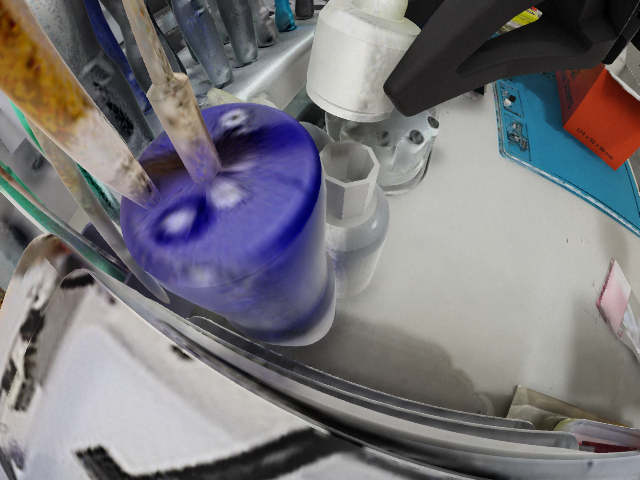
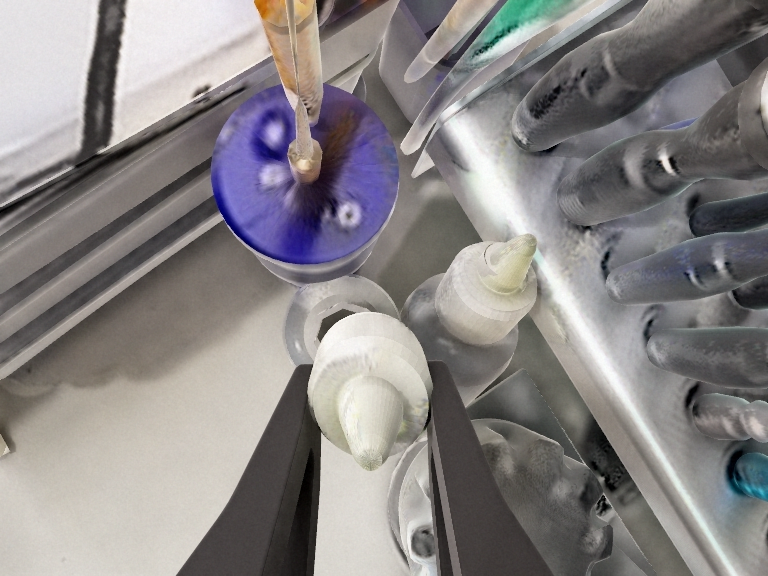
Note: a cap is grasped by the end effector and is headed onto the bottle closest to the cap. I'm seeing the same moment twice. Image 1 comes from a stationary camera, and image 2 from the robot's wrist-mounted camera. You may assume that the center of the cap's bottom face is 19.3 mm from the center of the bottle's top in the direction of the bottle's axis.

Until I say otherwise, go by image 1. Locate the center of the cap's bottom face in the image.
(351, 93)
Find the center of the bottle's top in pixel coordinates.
(348, 161)
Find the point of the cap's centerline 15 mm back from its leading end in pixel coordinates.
(369, 40)
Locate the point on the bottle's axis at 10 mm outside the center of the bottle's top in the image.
(350, 136)
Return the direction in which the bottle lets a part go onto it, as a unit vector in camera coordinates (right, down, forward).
[0.02, 0.41, 0.91]
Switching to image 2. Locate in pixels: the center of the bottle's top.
(345, 340)
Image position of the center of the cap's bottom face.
(370, 364)
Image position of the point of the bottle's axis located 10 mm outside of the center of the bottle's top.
(345, 344)
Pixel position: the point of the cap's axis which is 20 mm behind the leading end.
(368, 402)
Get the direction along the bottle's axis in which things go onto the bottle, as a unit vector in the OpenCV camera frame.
[-0.07, 0.00, 1.00]
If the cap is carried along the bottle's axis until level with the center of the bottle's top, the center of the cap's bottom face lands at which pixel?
(366, 353)
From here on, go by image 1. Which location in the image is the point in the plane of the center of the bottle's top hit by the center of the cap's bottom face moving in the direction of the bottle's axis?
(346, 146)
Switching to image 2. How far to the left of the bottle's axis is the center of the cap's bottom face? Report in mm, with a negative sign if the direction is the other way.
-5.1
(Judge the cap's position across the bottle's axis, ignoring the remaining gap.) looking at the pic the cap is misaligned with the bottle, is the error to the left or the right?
to the right
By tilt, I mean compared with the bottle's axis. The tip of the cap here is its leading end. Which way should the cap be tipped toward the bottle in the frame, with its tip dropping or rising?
dropping
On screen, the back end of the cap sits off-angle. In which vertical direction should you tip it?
Up
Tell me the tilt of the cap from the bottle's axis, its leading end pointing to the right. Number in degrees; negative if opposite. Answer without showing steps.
4
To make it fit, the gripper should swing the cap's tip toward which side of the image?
Left
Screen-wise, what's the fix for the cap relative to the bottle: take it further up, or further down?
Take it further up on the screen.
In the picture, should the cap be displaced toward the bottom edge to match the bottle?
No
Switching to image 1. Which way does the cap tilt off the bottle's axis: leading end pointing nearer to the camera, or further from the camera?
nearer
